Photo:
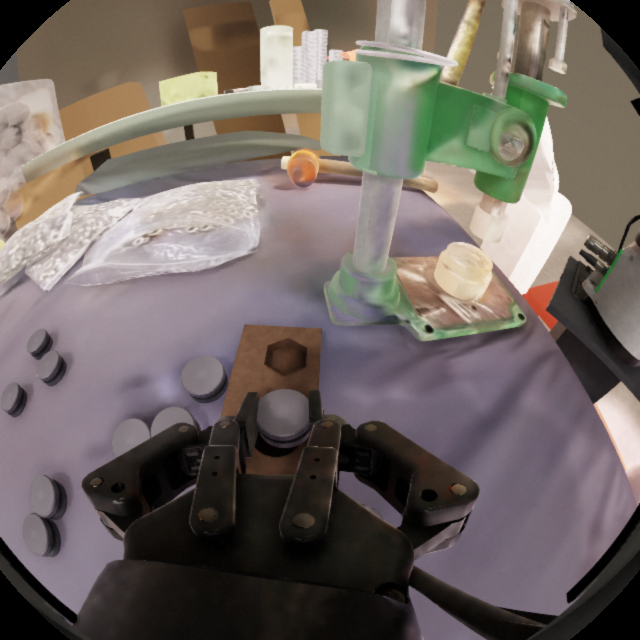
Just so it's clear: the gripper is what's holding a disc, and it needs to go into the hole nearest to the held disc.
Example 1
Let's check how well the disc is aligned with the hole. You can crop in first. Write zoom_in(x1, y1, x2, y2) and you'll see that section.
zoom_in(230, 360, 350, 480)
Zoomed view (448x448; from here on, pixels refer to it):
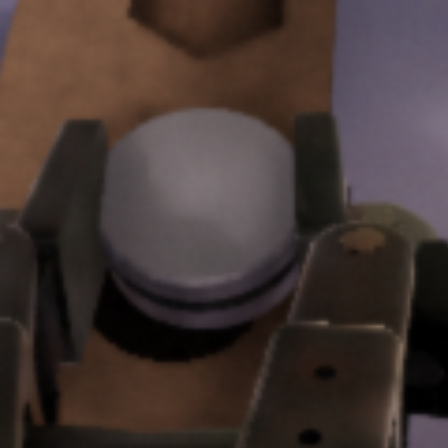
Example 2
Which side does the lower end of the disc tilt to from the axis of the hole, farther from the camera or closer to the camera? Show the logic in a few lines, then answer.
If it were straight, the disc would be seen about 21° from end-on
It's seen about 33° from end-on
Its rear end leans 33 - 21 = 12° farther from the camera, so its lower end points closer to the camera
Answer: Closer
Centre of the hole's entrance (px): (172, 263)
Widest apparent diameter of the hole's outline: 206 px
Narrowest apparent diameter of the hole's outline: 189 px
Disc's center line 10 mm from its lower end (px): (202, 210)
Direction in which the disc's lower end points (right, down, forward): [0.00, 0.81, 0.59]
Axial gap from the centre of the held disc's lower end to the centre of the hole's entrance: 3.8 mm
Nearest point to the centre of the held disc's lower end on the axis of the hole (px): (169, 255)
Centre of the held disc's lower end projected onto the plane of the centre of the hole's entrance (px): (209, 251)
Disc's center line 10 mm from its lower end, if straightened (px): (203, 221)
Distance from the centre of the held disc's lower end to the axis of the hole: 6.7 mm
